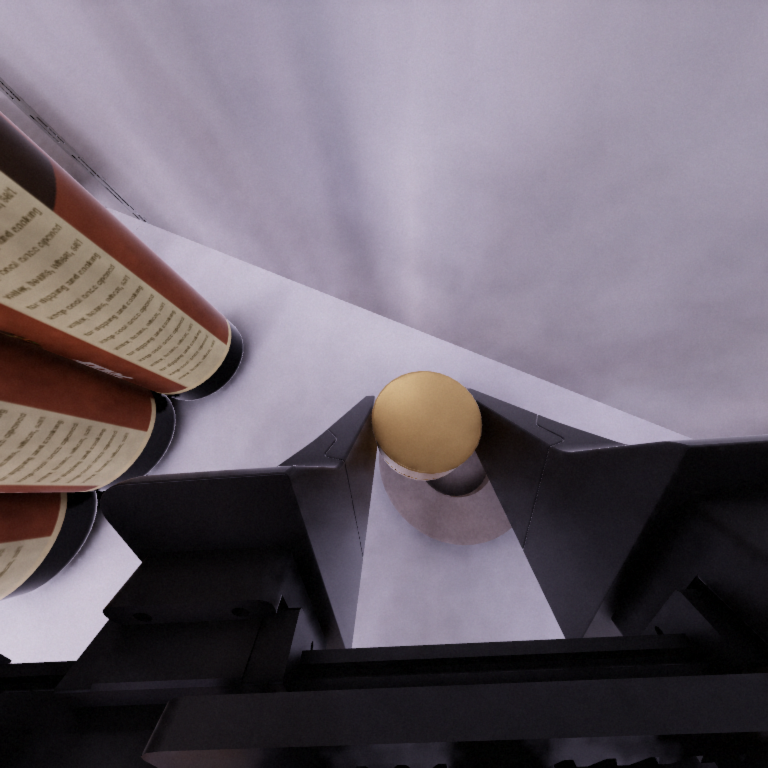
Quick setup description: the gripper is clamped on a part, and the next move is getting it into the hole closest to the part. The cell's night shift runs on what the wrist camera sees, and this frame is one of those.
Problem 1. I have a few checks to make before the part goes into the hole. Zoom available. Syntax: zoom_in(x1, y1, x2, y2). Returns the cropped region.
zoom_in(330, 330, 540, 540)
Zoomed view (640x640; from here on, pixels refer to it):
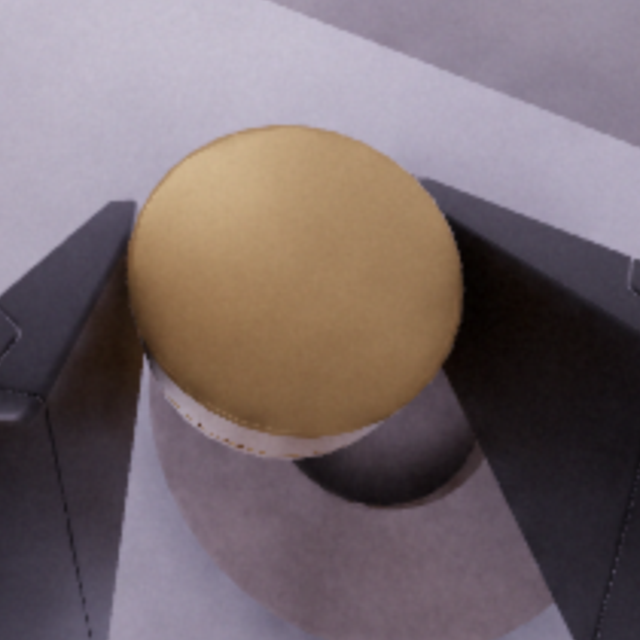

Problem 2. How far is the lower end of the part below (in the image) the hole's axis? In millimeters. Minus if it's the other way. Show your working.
Leading end at [276, 317], hole at [378, 385]
Gap along the axis ≈ 30.4 mm
Pushed straight in, it lands at [270, 346]
Its miss has a component of 39.9 px up in the image
Scale that way ≈ 5.89 px/mm
Offset = 39.9 / 5.89 = 6.8 mm
So: -6.8

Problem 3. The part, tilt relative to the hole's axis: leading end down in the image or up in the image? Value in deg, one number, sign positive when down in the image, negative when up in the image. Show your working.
Leading end at [276, 317]
20 mm back along its center line: [288, 272]
If it were straight, that would be at [281, 288]
The difference has a component of 15.7 px up in the image
At about 8.56 px/mm, that's 15.7 / 8.56 = 1.8 mm
Its back end leans asin(1.8 / 20) = 5° that way, so its leading end points down in the image
So: 5

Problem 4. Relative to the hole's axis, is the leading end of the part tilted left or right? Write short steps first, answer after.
Leading end at [276, 317]
20 mm back along its center line: [288, 272]
If it were straight, that would be at [281, 288]
The difference has a component of 8.3 px right
At about 8.74 px/mm, that's 8.3 / 8.74 = 0.9 mm
Its back end leans asin(0.9 / 20) = 3° that way, so its leading end points left
So: left

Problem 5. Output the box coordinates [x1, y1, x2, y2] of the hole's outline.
[262, 274, 499, 508]

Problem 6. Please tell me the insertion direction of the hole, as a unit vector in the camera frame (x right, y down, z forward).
[0.11, 0.36, 0.93]

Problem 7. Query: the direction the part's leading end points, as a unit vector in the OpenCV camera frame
[0.06, 0.45, 0.89]

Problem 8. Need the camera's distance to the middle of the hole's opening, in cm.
13.9 cm

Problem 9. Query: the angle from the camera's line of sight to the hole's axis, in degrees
10

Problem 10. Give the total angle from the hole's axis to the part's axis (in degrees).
6
